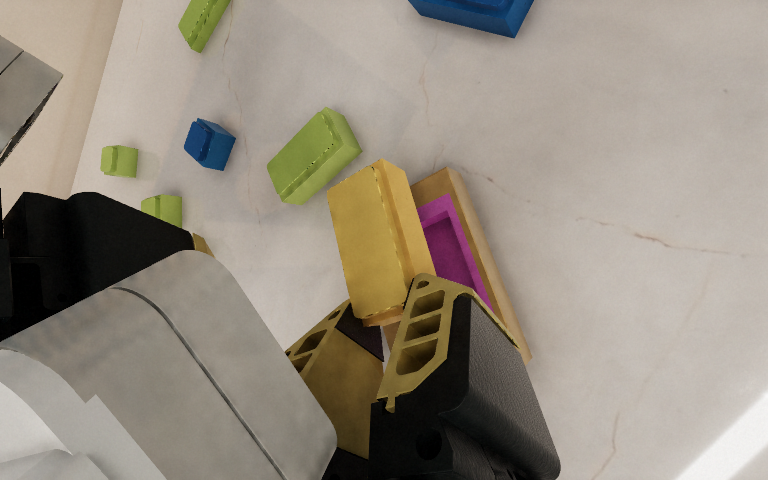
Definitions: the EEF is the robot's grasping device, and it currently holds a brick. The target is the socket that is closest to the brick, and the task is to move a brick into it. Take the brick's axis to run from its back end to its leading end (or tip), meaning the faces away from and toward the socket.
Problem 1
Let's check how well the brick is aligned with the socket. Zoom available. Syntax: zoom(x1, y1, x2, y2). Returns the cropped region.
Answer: zoom(260, 60, 610, 410)
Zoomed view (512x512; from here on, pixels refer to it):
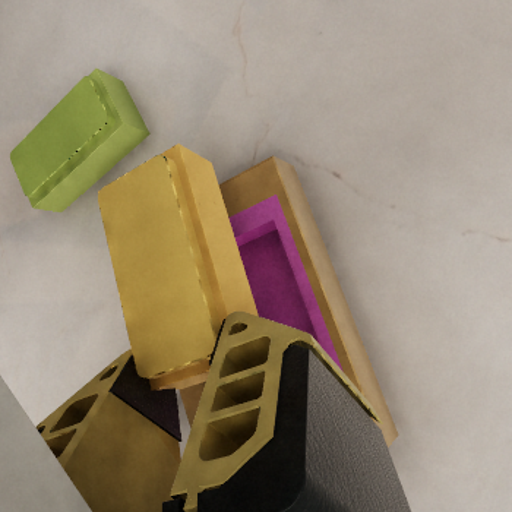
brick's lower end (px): [196, 274]
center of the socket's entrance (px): [262, 326]
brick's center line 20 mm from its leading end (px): [159, 265]
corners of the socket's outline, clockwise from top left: [194, 257], [273, 219], [343, 408], [251, 431]
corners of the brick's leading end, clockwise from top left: [135, 205], [211, 162], [272, 359], [180, 389]
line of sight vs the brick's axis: 32.4°
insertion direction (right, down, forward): [0.54, 0.03, 0.84]
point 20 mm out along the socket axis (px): [237, 330]
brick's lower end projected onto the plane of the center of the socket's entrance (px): [242, 275]

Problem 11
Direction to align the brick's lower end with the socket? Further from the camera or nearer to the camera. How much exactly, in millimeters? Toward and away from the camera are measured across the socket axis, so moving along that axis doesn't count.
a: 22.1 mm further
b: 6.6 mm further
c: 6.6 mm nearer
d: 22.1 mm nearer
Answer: c

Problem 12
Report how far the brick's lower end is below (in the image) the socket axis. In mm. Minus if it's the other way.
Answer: -18.4

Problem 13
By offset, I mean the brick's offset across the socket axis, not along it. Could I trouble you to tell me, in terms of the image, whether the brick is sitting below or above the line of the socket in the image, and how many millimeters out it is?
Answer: Above, 18.4 mm

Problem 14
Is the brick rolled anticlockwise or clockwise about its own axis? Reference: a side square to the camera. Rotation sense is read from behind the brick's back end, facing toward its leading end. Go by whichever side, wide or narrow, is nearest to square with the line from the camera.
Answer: anticlockwise

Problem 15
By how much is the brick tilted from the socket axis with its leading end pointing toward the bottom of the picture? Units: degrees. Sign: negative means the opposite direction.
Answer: +6.0

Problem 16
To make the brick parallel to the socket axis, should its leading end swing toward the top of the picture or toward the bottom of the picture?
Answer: up
